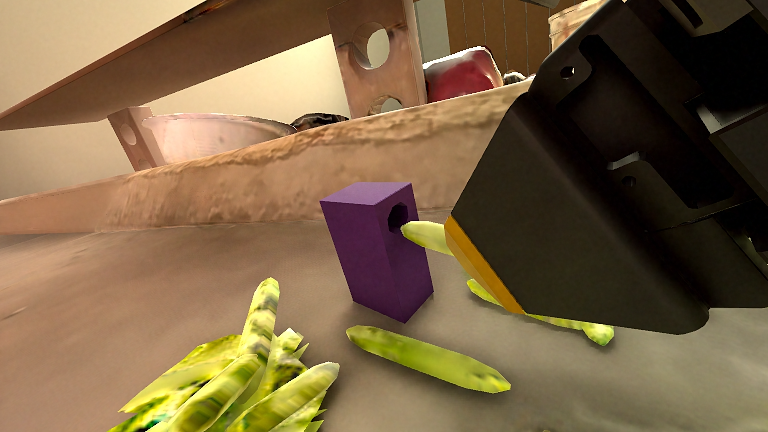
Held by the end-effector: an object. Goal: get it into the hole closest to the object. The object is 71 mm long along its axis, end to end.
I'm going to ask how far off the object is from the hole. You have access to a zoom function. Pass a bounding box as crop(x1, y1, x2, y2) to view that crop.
crop(350, 170, 450, 270)
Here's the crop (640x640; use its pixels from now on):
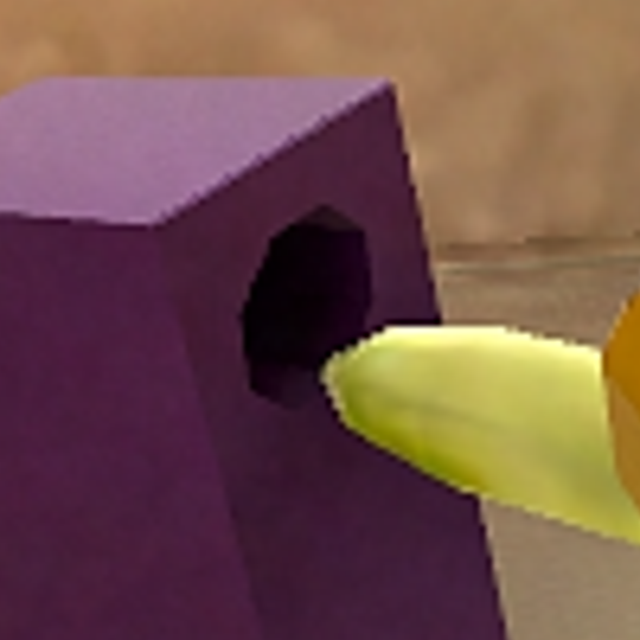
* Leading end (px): [330, 369]
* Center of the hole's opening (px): [309, 307]
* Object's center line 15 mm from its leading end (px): [486, 410]
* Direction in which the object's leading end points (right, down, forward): [-0.76, -0.19, 0.62]
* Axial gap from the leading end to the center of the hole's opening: 1.0 mm
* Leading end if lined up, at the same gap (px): [318, 308]
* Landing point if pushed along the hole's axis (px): [321, 367]
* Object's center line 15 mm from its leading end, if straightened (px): [482, 391]

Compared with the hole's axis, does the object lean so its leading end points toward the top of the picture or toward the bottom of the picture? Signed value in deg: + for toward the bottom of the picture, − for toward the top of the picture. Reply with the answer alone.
-5

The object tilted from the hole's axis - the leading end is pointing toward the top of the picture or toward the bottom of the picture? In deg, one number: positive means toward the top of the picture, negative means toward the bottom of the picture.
5

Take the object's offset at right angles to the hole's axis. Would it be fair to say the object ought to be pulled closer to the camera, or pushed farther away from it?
pulled

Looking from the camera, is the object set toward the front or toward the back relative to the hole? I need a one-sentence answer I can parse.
It is set toward the back.
